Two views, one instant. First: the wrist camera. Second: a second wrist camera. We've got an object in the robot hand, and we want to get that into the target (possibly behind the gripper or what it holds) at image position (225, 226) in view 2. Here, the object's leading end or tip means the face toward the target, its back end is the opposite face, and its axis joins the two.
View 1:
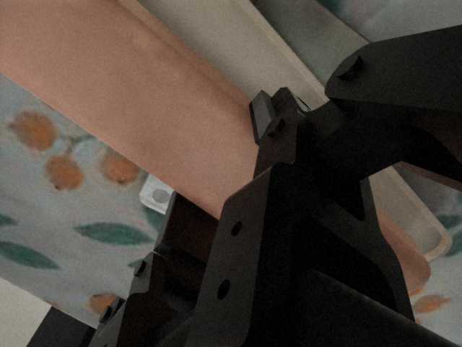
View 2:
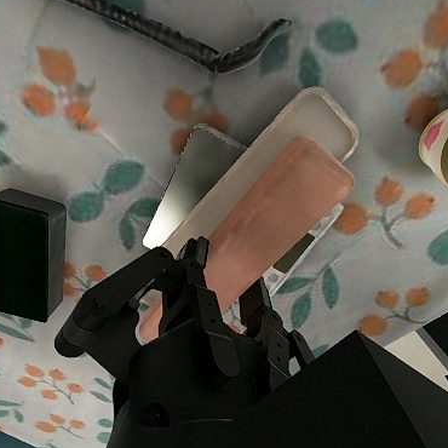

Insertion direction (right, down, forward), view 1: [0.03, -0.50, 0.87]
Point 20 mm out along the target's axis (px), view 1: (306, 176)
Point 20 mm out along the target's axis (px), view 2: (224, 239)
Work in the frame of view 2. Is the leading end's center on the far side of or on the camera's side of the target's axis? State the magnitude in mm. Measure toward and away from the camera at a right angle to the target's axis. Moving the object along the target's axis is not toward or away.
Far side, 25.7 mm
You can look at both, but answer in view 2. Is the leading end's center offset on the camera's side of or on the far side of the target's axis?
Far side
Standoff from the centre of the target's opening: 4.4 mm
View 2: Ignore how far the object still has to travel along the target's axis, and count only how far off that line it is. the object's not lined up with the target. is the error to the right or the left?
to the right
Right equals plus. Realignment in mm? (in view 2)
-1.7 mm
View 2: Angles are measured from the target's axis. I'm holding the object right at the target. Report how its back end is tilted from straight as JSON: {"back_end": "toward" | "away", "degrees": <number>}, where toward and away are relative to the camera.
{"back_end": "away", "degrees": 1.7}
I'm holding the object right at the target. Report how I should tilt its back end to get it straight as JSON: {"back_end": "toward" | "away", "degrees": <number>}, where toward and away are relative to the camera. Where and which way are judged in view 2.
{"back_end": "toward", "degrees": 1.7}
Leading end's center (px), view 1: (238, 157)
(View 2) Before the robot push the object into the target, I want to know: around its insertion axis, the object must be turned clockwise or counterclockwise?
Clockwise
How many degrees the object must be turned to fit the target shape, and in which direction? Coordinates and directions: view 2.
4.6° clockwise
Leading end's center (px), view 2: (226, 259)
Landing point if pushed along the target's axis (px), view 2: (226, 256)
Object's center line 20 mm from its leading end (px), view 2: (225, 276)
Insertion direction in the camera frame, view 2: [0.04, -0.44, 0.90]
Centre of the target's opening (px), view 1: (297, 153)
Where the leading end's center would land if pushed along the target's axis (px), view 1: (238, 153)
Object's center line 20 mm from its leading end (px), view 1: (236, 181)
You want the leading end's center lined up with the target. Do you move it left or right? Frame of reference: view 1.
Right
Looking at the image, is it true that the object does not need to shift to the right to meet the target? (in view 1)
No
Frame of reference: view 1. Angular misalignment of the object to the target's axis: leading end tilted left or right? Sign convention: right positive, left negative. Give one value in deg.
+1.4
